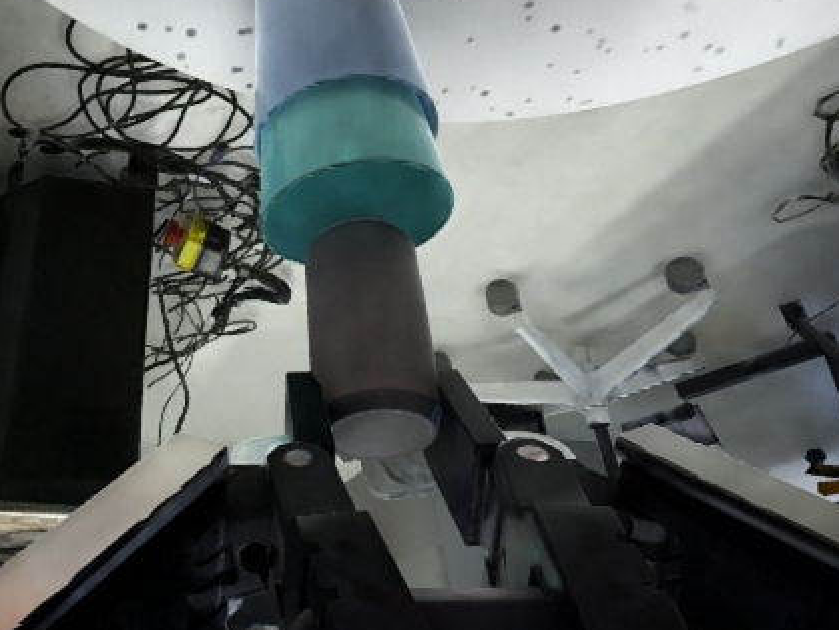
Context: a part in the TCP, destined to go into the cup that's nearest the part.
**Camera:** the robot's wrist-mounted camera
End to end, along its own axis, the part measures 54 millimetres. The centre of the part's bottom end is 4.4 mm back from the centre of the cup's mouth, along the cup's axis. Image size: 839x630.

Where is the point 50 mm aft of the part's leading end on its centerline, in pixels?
[377, 421]
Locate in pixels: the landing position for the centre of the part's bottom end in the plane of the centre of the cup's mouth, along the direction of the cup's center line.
[356, 233]
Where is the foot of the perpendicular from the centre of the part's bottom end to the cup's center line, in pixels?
[358, 233]
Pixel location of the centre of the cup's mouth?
[356, 219]
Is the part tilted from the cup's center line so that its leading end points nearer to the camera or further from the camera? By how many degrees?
further, 10.1 degrees
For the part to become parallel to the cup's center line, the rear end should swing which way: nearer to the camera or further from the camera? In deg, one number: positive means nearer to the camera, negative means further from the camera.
-10.1
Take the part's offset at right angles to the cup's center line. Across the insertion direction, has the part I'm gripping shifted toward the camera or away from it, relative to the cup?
It has shifted away from the camera.
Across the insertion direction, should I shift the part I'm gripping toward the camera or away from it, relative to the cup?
I should shift it toward the camera.
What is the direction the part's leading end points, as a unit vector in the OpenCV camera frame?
[0.00, -0.80, 0.60]
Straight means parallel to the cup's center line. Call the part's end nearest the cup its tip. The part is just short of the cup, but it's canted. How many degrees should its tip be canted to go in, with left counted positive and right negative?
+2.4°
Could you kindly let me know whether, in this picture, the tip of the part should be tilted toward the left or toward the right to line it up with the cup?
The tip should be tilted toward the left.
